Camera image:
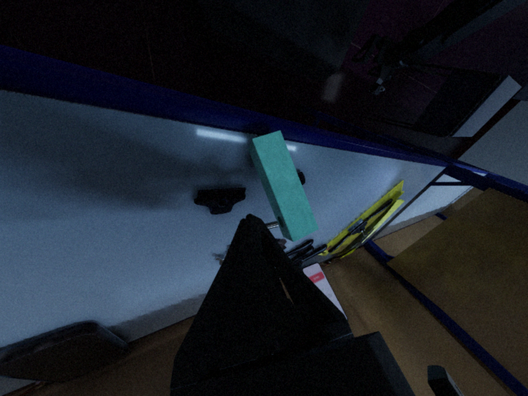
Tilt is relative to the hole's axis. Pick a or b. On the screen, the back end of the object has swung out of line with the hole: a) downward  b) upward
b

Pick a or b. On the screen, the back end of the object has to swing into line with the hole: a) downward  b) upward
a
